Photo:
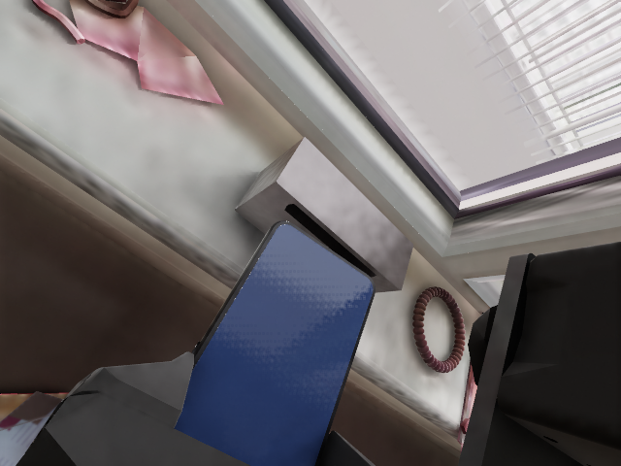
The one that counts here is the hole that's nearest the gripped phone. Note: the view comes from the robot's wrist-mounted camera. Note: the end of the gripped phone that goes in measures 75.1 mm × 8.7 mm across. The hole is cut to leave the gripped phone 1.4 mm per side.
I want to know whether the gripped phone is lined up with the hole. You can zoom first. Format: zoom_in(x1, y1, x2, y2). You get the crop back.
zoom_in(80, 86, 460, 466)
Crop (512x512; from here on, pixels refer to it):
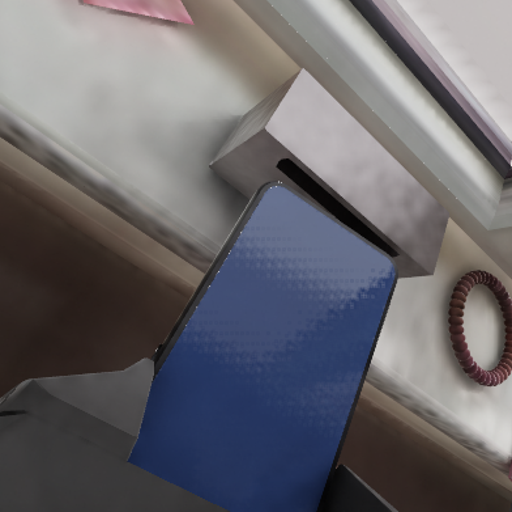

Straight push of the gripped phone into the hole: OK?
No. Roll the gripped phone 12° clockwise, as seen from its tail end. Shift the gripped phone 6.9 mm further from the camera. Then push it straight in.
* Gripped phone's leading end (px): (336, 221)
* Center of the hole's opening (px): (340, 212)
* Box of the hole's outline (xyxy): [277, 158, 395, 256]
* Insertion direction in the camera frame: [0.38, -0.77, 0.51]
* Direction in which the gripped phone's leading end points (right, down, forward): [0.39, -0.76, 0.52]
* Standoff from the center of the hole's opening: 9.4 mm
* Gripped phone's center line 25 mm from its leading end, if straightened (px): (315, 269)
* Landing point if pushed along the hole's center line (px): (343, 205)
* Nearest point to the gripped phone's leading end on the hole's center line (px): (333, 228)
